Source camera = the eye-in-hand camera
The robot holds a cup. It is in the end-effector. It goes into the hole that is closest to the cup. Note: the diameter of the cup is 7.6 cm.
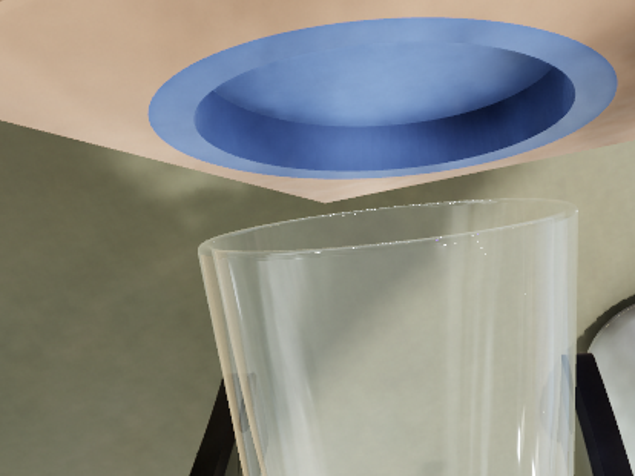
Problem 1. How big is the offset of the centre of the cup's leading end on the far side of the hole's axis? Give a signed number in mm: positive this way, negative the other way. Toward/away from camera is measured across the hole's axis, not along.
9
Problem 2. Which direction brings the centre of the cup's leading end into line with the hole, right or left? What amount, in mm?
1 mm right
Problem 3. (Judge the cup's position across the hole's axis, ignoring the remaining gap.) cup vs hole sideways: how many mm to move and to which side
1 mm, right
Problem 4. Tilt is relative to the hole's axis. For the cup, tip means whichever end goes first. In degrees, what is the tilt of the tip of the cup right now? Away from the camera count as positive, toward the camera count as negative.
-15°
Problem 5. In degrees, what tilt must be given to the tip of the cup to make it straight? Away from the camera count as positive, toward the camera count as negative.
+15°
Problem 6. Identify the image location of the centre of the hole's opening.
[388, 122]
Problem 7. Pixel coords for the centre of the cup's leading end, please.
[390, 219]
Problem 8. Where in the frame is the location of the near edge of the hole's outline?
[383, 42]
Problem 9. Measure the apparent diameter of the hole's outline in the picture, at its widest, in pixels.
383
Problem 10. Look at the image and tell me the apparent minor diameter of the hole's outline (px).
127
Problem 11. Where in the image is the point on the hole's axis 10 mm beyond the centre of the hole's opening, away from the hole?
[391, 170]
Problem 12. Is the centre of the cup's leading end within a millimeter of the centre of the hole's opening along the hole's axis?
no
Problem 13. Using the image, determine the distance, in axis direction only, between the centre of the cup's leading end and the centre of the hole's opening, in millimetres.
18
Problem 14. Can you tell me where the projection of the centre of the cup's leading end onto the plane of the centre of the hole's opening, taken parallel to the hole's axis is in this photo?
[384, 135]
